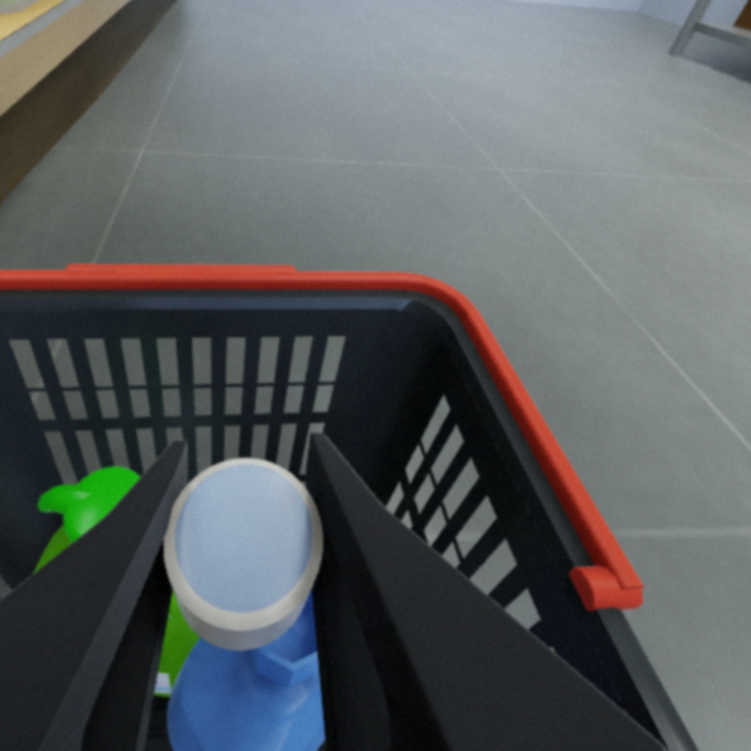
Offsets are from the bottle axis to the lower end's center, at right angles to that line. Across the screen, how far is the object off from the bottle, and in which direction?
13.3 mm to the left

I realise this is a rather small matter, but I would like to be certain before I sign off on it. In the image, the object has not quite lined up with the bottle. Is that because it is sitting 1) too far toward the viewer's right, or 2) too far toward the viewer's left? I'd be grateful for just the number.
2

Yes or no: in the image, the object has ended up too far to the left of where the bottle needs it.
Yes

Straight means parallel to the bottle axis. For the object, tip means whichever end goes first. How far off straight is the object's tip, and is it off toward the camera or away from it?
5°, away from the camera

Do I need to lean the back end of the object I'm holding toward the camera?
No.

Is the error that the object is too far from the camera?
No

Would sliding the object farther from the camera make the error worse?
No

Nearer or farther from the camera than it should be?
nearer
